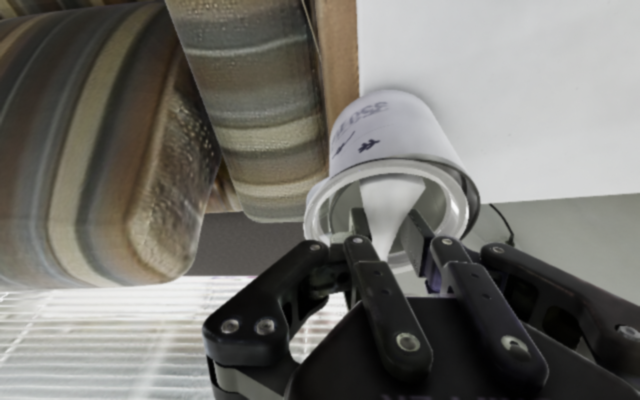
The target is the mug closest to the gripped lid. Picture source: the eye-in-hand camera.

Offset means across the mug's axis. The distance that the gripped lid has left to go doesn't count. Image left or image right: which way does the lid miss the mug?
Image left
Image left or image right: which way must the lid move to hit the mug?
Image right
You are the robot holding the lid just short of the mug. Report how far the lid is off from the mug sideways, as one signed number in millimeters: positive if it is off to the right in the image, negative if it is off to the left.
-11.5 mm
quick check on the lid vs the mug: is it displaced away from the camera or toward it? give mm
toward the camera, 9.1 mm
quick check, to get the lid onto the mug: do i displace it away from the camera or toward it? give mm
away from the camera, 9.1 mm
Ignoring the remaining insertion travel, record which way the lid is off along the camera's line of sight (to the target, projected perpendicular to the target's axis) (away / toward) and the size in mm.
Toward, 9.1 mm
